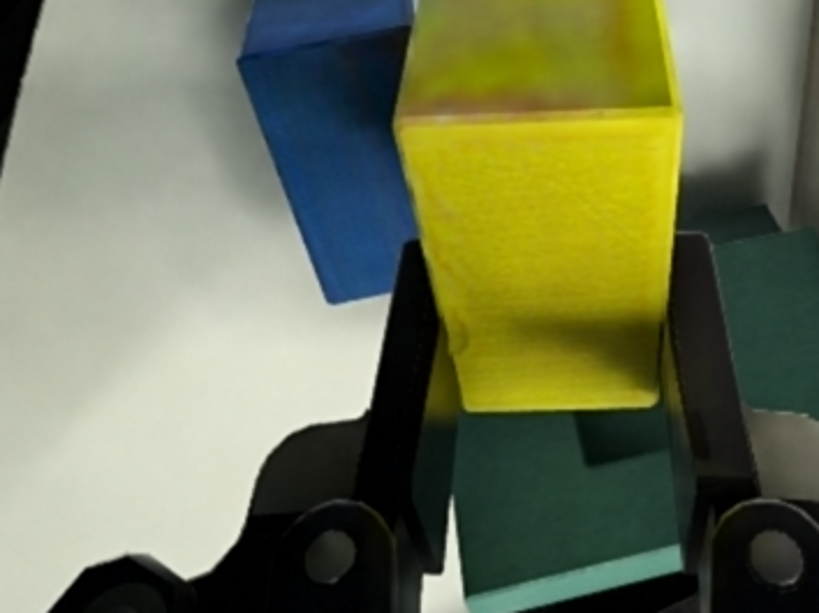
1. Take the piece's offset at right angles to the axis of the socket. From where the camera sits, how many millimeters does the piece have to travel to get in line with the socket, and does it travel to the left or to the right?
15 mm, to the right

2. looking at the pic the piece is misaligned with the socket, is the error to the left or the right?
to the left

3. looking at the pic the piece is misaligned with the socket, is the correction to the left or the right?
to the right

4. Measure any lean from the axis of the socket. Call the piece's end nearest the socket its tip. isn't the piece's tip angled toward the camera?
yes

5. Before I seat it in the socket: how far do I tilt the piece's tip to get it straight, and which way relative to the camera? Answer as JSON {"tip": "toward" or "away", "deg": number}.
{"tip": "away", "deg": 6}

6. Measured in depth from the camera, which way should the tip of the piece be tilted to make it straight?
Away from the camera

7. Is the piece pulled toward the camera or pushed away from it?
pulled

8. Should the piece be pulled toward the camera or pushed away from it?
pushed

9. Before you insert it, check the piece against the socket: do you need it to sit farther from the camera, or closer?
Farther

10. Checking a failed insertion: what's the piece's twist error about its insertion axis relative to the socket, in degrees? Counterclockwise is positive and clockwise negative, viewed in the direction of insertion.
-11°

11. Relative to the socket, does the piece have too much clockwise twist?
Yes.
